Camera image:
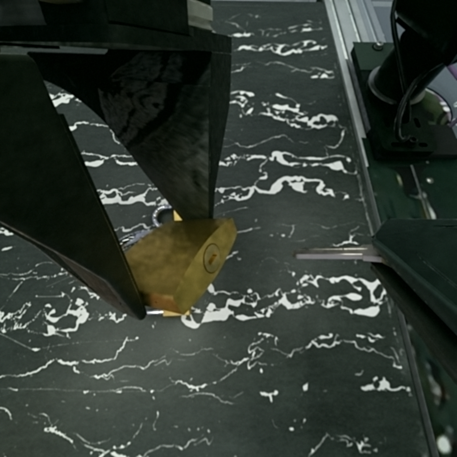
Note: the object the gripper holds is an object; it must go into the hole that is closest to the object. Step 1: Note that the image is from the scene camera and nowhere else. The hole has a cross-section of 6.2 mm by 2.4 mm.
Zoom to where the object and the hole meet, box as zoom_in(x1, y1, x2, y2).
zoom_in(170, 130, 430, 390)
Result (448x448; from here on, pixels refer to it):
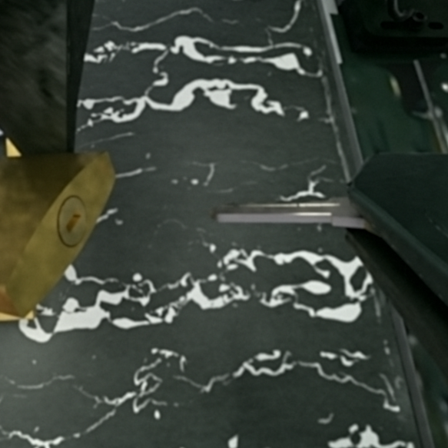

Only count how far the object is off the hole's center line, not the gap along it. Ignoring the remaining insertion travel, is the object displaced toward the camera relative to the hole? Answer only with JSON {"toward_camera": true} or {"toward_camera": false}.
{"toward_camera": false}

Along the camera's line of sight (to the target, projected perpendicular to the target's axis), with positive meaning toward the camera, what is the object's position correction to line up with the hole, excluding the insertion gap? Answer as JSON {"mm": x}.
{"mm": 4.5}

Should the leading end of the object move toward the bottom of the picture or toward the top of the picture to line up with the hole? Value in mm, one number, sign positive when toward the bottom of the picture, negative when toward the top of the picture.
+3.0

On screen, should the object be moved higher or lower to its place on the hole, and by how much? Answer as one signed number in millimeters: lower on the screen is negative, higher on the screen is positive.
-3.0 mm

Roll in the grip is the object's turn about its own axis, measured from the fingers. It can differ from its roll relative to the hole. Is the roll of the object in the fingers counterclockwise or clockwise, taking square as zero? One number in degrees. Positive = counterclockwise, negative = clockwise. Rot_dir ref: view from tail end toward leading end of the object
-12

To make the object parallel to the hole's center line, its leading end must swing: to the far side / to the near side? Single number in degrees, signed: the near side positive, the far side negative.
-1

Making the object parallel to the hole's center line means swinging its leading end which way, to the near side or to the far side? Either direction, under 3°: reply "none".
none

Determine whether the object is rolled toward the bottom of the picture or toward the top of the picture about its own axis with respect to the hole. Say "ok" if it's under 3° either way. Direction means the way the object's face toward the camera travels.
up

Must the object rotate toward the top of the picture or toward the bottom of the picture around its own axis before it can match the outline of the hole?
down

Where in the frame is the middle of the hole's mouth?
[73, 221]

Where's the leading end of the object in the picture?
[210, 213]

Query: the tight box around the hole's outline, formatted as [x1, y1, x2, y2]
[65, 208, 81, 234]

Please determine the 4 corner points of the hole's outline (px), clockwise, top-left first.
[77, 208], [81, 216], [69, 234], [65, 226]

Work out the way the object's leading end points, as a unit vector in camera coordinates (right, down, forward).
[-0.88, 0.06, 0.47]

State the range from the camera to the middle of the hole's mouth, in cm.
8.8 cm

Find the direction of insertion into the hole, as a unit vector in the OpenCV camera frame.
[-0.87, 0.02, 0.50]

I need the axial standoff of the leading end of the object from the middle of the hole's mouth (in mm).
30.1

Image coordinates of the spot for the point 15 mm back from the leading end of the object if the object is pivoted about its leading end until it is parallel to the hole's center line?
[294, 216]

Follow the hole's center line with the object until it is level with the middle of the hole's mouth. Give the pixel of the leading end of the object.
[84, 209]

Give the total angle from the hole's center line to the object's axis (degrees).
3

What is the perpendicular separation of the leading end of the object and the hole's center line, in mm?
5.4
